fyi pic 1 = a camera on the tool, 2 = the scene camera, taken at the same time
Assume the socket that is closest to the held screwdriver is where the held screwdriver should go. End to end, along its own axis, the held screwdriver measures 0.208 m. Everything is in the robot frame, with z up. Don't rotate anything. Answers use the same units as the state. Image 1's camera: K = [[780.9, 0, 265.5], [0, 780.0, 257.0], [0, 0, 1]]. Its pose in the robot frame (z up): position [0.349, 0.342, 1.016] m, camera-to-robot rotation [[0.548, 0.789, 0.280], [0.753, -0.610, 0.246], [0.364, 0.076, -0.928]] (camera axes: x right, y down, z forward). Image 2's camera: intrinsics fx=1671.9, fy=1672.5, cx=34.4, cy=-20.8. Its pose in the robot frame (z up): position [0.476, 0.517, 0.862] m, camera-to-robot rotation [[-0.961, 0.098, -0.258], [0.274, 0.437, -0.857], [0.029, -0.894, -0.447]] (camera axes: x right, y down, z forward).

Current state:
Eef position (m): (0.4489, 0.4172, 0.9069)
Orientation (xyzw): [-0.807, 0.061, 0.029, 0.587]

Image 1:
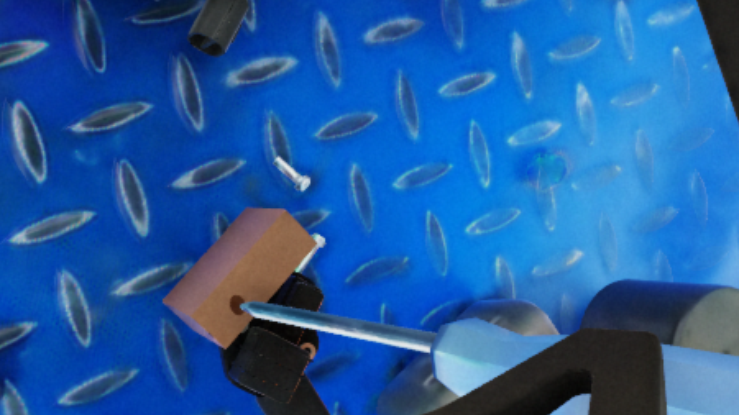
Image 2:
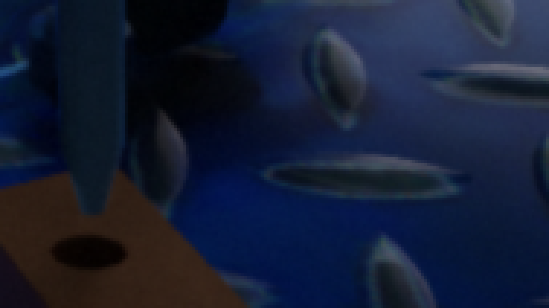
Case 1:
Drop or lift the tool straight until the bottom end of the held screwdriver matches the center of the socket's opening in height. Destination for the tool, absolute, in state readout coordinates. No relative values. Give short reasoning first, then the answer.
Now at (0.4489, 0.4172, 0.9069)
Move by (0.0000, 0.0000, -0.0050)
x: 0.4489 + 0.0000 = 0.4489
y: 0.4172 + 0.0000 = 0.4172
z: 0.9069 - 0.0050 = 0.9019
=> (0.4489, 0.4172, 0.9019)
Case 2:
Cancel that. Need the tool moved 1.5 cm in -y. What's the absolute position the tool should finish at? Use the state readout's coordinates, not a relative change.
(0.4489, 0.4022, 0.9069)
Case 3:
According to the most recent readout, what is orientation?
[-0.807, 0.061, 0.029, 0.587]
